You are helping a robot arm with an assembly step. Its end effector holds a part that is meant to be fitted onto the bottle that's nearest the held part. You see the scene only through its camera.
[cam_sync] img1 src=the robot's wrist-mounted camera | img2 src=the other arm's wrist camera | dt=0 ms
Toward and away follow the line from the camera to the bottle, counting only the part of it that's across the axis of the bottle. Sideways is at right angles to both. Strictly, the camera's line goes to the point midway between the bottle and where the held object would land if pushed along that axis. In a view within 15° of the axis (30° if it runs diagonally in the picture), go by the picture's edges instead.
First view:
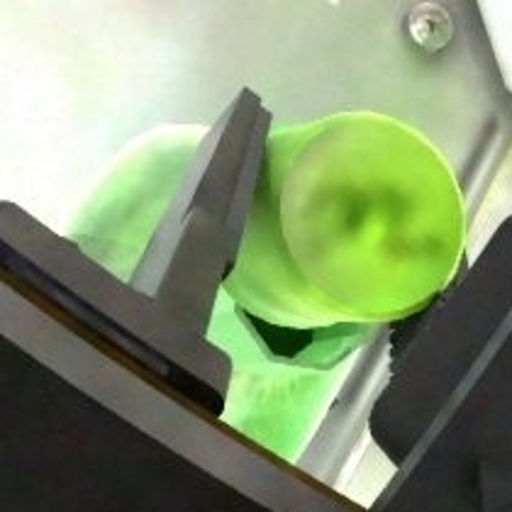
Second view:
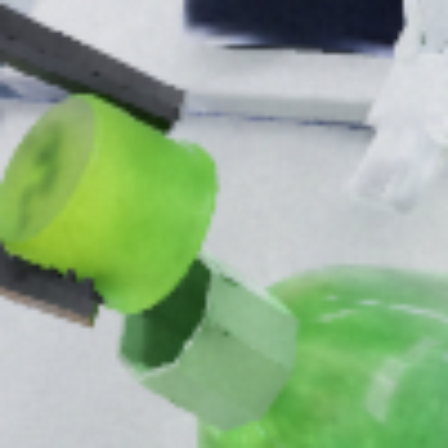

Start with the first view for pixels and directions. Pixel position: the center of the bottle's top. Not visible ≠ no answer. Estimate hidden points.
[309, 294]
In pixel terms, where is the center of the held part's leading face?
[296, 226]
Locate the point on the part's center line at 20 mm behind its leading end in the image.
[339, 210]
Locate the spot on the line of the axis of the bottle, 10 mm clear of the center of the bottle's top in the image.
[329, 289]
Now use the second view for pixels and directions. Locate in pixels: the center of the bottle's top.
[165, 312]
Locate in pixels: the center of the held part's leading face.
[158, 229]
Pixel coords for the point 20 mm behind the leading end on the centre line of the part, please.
[95, 189]
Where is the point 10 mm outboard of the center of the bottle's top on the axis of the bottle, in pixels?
[134, 293]
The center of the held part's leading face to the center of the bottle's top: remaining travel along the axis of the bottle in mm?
14.7 mm
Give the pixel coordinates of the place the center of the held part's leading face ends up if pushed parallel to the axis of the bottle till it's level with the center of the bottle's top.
[202, 258]
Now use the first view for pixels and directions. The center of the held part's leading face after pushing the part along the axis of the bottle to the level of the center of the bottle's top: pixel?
[269, 237]
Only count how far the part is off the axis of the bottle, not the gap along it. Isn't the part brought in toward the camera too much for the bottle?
Yes
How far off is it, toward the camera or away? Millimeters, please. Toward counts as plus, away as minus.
+3.9 mm
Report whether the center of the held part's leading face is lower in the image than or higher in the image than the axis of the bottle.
Higher
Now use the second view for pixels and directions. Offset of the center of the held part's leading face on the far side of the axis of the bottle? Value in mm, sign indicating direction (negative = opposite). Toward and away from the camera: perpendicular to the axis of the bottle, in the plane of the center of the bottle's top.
-2.1
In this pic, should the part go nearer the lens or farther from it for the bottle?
Farther
